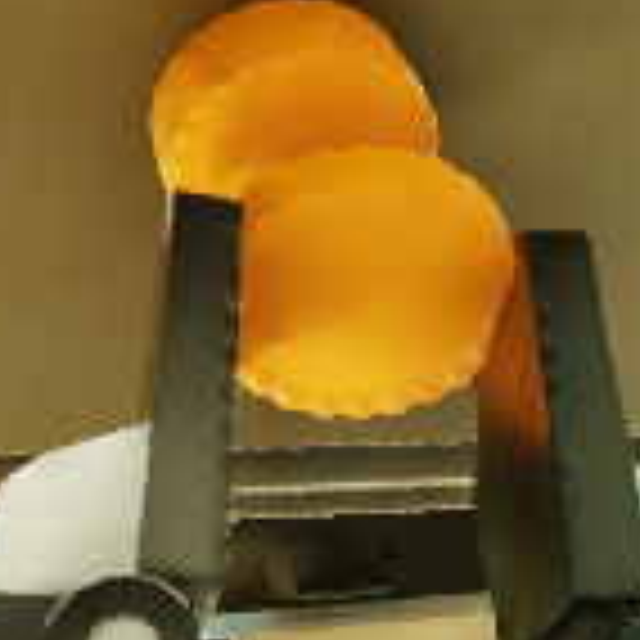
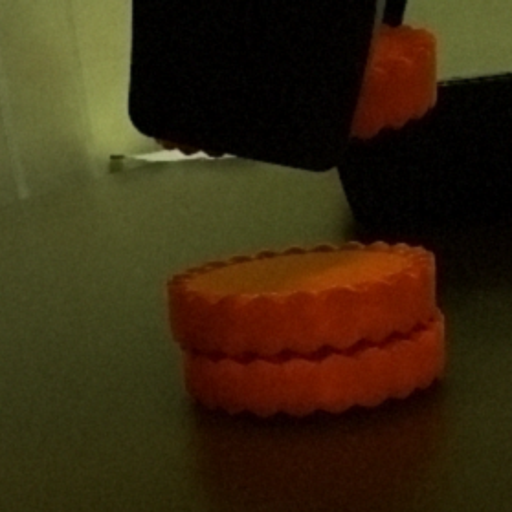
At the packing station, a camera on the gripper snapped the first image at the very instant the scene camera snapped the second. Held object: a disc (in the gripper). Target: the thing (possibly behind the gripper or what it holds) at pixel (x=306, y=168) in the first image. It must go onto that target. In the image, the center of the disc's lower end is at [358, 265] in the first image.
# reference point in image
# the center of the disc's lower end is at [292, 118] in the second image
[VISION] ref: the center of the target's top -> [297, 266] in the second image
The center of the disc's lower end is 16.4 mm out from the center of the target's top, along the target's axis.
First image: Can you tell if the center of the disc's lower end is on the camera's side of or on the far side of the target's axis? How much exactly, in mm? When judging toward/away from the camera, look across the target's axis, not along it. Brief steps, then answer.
The first image: leading end at [358, 265], target at [306, 168]
The second image: leading end at [292, 118], target at [297, 266]
Let g be the gap along the axis, d the offset away from the first image's camera, and s the offset to the right in the first image
s ≈ 1.5 mm
In the first image it looks 11.3 mm out along the axis: 0.64 g + 0.77 d - 0.01 s = 11.3
In the second image it looks 16.4 mm out along the axis: 0.99 g + 0.04 d + 0.17 s = 16.4
Solving: g = 16.3 mm, d = 1.2 mm
=> far side, 1.2 mm
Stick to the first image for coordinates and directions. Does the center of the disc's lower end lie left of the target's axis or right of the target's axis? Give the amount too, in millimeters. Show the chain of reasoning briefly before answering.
Leading end at [358, 265], target at [306, 168]
Gap along the axis ≈ 16.4 mm
Pushed straight on, it lands at [321, 170]
Its miss has a component of 13.5 px right
Scale that way ≈ 8.73 px/mm
Offset = 13.5 / 8.73 = 1.5 mm
=> right, 1.5 mm
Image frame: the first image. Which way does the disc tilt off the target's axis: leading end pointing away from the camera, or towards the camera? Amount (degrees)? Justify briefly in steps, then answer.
If it were straight, the disc would be seen about 45° from end-on
It's seen about 42° from end-on
Its back end leans 45 - 42 = 3° towards the camera, so its leading end points away from the camera
=> away, 3°
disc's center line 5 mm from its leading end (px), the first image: [362, 298]
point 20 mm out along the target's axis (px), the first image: [350, 287]
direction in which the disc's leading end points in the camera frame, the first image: [-0.09, -0.54, 0.84]
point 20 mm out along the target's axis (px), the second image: [284, 84]
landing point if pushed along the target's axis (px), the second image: [302, 263]
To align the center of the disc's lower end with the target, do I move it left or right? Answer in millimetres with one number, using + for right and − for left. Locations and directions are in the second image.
-0.6
